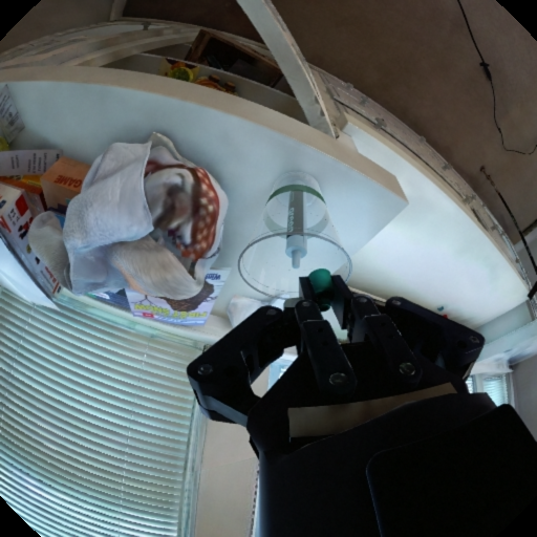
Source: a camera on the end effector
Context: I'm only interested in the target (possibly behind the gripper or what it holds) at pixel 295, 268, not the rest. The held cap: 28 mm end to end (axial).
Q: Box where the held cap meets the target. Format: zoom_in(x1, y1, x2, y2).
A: zoom_in(250, 220, 360, 330)
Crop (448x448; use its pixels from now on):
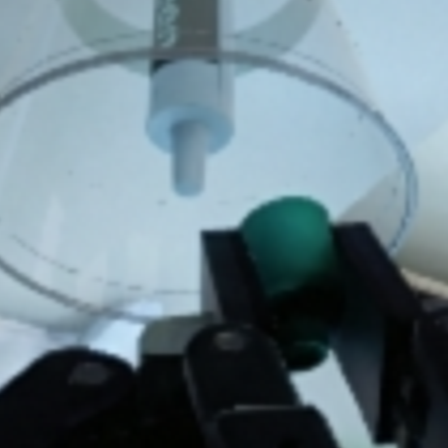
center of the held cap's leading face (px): (282, 227)
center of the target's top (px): (187, 194)
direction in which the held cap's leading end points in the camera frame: [0.03, -0.74, 0.67]
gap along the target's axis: 13 mm
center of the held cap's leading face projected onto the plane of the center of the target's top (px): (280, 169)
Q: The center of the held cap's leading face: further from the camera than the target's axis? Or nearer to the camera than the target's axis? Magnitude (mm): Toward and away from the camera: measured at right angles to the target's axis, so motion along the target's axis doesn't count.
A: 8 mm nearer
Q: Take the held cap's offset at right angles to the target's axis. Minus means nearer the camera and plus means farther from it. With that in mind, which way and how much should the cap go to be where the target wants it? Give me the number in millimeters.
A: +8 mm
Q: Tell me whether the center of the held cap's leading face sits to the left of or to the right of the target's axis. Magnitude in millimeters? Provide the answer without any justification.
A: 18 mm right
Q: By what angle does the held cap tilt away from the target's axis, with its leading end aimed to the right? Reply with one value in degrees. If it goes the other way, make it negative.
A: -4
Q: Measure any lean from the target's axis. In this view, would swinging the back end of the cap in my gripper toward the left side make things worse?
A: No
